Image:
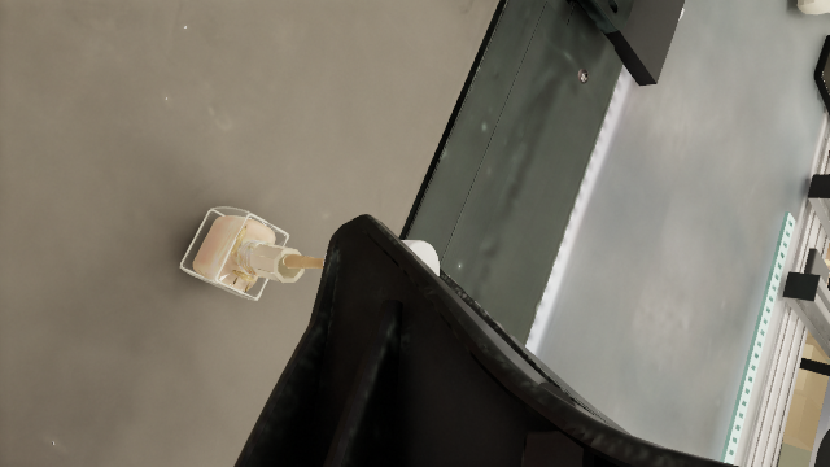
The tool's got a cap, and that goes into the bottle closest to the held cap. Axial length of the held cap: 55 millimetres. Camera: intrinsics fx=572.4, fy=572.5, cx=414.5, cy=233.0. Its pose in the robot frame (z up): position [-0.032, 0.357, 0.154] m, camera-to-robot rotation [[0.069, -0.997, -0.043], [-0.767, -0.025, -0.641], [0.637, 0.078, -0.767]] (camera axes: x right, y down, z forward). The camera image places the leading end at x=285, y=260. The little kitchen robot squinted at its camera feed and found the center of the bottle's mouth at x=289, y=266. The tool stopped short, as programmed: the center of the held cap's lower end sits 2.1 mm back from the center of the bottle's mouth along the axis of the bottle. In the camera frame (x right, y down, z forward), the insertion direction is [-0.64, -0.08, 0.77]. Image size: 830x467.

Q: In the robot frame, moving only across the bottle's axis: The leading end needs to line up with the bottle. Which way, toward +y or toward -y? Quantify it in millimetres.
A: 2.6 mm -y
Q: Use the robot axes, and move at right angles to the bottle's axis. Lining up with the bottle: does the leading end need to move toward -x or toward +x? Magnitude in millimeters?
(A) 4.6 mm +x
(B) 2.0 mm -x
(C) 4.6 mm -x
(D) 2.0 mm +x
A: B
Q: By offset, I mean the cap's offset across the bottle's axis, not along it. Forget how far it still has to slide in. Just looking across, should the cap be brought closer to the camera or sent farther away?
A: farther away
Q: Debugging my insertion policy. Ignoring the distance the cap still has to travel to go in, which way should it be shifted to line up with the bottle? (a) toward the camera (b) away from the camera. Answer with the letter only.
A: b
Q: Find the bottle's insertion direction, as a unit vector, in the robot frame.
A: [0.00, 0.00, -1.00]
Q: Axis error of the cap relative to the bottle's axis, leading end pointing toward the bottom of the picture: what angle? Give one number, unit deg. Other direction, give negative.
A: 5
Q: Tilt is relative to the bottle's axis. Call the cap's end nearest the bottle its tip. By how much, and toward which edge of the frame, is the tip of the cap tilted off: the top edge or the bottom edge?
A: 5° toward the bottom edge
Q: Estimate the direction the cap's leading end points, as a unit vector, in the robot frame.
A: [-0.06, 0.15, -0.99]
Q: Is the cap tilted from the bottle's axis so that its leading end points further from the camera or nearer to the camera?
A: nearer
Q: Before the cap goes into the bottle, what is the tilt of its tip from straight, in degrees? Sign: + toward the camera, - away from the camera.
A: +8°
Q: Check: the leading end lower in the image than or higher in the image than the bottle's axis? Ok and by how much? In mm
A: 1.3 mm higher
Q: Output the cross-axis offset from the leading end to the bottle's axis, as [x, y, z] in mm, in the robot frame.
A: [-2.0, -2.6, 0.0]
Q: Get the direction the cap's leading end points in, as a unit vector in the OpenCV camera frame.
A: [-0.75, -0.02, 0.66]
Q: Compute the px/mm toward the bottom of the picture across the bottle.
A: 3.2
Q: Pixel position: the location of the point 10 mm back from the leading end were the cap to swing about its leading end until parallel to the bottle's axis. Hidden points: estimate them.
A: x=301, y=264
